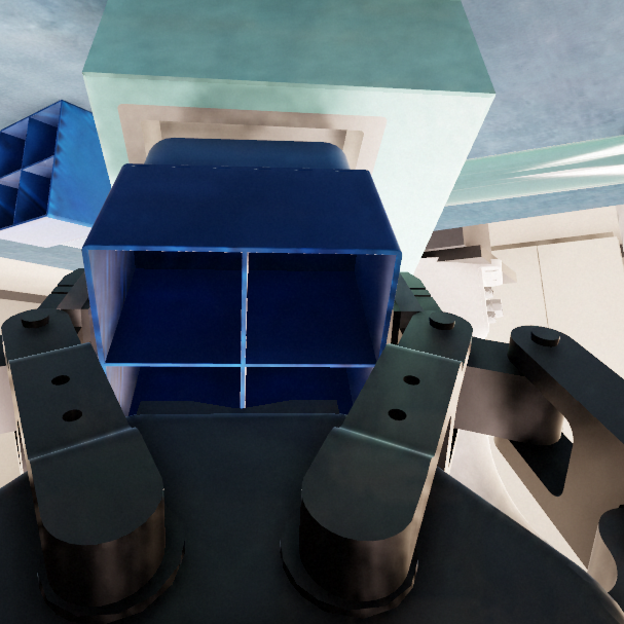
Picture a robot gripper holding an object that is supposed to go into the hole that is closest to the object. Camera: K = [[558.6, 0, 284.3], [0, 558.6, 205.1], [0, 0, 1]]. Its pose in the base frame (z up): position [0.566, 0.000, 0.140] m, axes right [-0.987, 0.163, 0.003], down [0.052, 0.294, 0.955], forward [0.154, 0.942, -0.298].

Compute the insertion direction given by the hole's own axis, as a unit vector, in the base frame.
[0.06, 0.37, -0.93]
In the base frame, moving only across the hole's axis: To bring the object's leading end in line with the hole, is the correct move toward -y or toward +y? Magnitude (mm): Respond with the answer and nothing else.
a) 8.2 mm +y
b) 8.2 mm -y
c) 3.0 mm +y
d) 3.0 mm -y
c
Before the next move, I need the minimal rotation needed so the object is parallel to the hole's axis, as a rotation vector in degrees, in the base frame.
[-21, 5, 1]
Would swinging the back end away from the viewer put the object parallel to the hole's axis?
yes
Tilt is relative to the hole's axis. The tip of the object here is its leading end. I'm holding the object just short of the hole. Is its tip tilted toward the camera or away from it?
Away from the camera.
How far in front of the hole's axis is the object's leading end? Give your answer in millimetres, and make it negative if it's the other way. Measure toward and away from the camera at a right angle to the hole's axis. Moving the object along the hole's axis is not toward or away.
3.2
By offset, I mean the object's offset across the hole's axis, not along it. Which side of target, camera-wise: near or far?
Near.
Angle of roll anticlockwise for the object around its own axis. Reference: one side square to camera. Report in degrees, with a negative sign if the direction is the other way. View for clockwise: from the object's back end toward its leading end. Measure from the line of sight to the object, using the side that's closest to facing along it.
1
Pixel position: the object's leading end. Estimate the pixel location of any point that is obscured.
[247, 227]
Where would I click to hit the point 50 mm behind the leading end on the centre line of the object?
[243, 336]
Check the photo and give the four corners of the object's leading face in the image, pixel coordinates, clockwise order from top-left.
[144, 136], [351, 142], [332, 302], [157, 300]
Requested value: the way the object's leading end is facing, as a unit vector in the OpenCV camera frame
[-0.04, -0.49, 0.87]
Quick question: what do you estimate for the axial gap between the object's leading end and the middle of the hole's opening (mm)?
14.9 mm
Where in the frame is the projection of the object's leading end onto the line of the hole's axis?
[249, 233]
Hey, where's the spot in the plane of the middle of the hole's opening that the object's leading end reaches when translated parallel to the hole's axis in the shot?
[249, 191]
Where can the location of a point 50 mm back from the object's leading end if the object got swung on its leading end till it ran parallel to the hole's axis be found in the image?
[240, 380]
